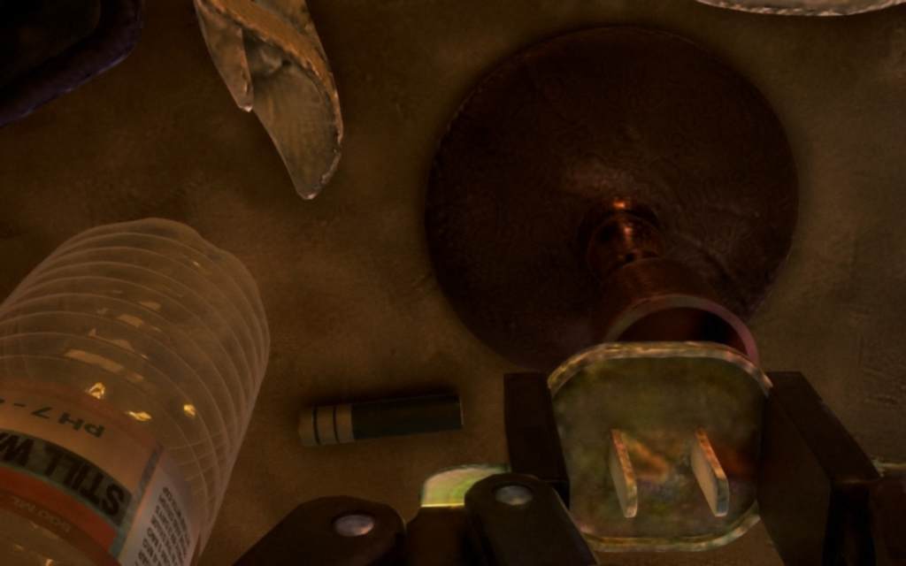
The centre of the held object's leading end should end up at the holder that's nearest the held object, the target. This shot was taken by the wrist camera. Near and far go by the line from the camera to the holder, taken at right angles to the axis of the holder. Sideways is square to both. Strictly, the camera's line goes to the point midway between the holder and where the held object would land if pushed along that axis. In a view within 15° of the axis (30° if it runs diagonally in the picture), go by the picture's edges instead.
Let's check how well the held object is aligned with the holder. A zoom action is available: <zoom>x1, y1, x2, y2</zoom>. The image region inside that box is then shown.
<zoom>340, 156, 750, 566</zoom>
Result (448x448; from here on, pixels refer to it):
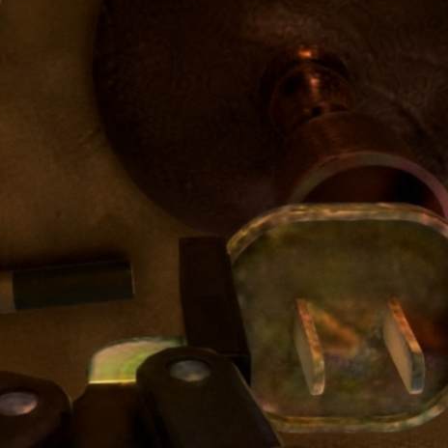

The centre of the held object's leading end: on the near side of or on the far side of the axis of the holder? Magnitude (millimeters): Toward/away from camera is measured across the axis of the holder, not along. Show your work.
Leading end at [342, 314], holder at [367, 237]
Gap along the axis ≈ 28.0 mm
Pushed straight on, it lands at [312, 227]
Its miss has a component of 28.7 px to the near side
Scale that way ≈ 5.41 px/mm
Offset = 28.7 / 5.41 = 5.3 mm
Answer: near side, 5.3 mm

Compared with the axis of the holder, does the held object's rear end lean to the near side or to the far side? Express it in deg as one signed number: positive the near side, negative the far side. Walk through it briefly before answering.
If it were straight, the held object would be seen about 32° from end-on
It's seen about 27° from end-on
Its rear end leans 32 - 27 = 5° to the near side, so its leading end points to the far side
Answer: 5

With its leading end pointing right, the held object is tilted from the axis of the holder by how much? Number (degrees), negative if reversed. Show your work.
Leading end at [342, 314]
10 mm back along its center line: [355, 346]
If it were straight, that would be at [355, 352]
The difference has a component of 1.9 px right
At about 7.51 px/mm, that's 1.9 / 7.51 = 0.3 mm
Its rear end leans asin(0.3 / 10) = 2° that way, so its leading end points left
Answer: -2

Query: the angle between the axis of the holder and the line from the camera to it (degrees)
29 deg

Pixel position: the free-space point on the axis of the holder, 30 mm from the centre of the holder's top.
[409, 332]

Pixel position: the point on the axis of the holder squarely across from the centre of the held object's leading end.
[405, 325]
